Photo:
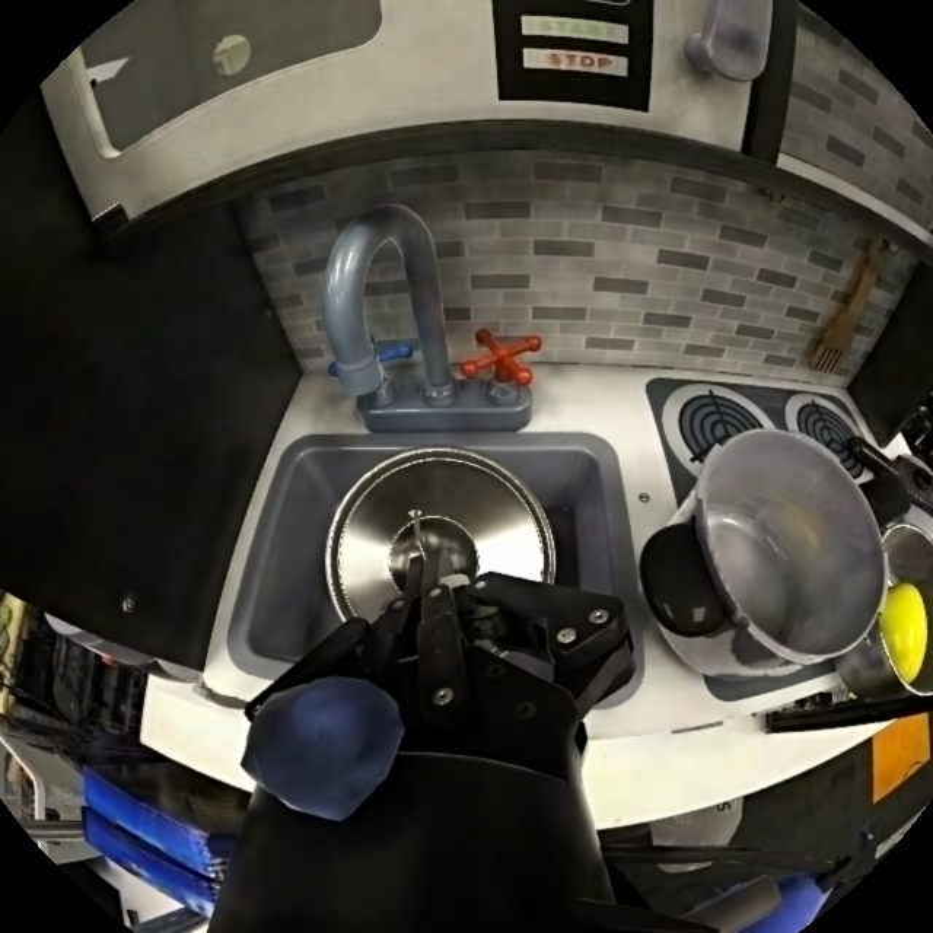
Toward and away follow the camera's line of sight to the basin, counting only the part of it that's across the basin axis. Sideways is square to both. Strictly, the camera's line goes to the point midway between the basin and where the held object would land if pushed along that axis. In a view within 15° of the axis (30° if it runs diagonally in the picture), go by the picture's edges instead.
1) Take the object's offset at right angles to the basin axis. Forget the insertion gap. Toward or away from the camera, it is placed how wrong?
Too much toward the camera
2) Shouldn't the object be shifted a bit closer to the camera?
No
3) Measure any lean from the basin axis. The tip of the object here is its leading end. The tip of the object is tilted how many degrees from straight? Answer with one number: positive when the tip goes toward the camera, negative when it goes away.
-19°
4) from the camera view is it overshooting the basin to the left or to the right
to the right
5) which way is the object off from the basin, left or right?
right
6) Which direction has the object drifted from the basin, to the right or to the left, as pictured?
It has drifted to the right.
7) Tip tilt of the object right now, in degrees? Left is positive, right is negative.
-11°
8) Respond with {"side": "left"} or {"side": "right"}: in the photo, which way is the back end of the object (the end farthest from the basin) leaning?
{"side": "left"}
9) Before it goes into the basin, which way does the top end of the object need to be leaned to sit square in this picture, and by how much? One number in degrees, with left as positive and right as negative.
-11°
